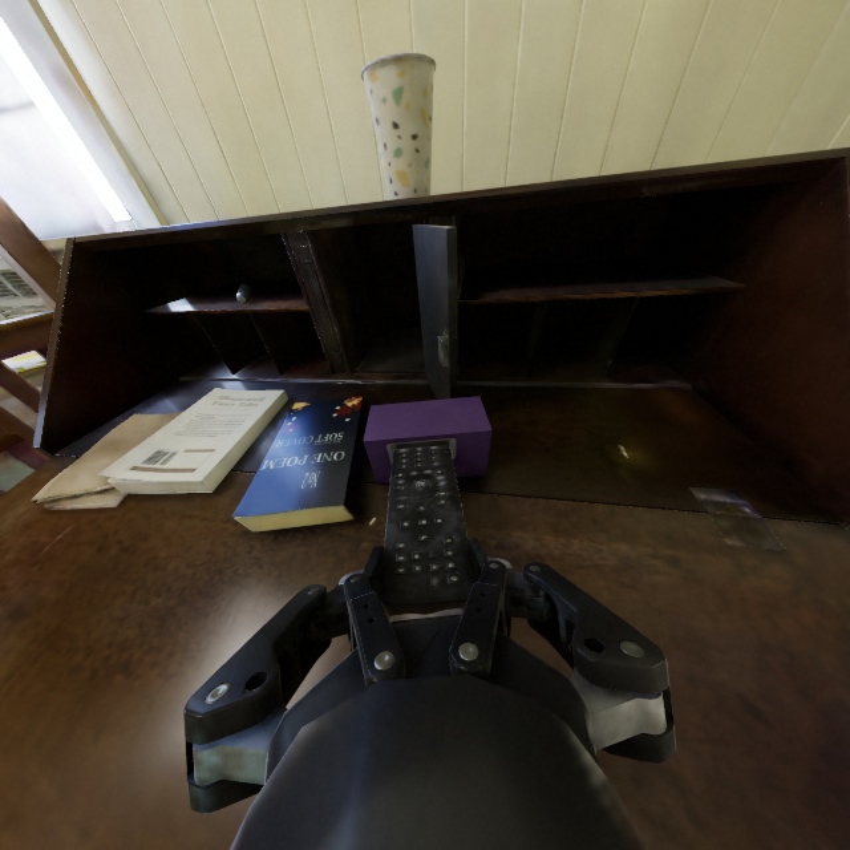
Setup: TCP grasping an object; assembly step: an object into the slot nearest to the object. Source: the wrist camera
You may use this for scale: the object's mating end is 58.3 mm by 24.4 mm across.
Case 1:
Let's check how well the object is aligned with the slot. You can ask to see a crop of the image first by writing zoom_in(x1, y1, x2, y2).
zoom_in(300, 400, 550, 650)
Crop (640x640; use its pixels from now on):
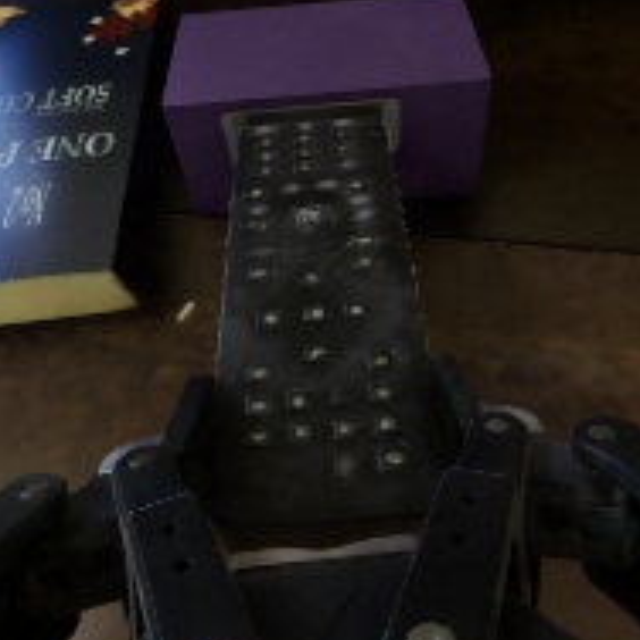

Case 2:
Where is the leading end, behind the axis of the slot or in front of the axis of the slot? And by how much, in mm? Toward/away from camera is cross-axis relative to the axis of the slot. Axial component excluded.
In front, 2.5 mm

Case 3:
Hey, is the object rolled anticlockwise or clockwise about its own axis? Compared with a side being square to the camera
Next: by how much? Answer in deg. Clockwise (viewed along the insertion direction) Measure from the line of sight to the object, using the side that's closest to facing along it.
Anticlockwise, 2°

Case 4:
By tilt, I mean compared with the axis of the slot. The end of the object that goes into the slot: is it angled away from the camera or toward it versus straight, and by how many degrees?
Away from the camera, 4°

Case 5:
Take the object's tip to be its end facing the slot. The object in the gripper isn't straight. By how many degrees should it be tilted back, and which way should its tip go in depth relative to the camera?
4°, tip toward the camera

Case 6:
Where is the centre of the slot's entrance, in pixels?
(312, 134)

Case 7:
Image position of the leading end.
(312, 140)

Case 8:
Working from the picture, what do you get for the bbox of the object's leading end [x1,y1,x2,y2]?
[242, 114, 380, 165]

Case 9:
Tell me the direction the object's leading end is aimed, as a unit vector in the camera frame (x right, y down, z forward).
[-0.04, -0.59, 0.80]

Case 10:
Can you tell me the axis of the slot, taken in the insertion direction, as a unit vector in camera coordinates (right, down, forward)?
[-0.04, -0.65, 0.76]

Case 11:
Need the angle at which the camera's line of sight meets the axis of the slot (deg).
47°

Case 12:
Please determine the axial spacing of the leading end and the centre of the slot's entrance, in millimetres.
6.0 mm

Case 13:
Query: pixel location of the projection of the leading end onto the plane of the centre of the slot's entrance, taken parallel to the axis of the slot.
(312, 129)
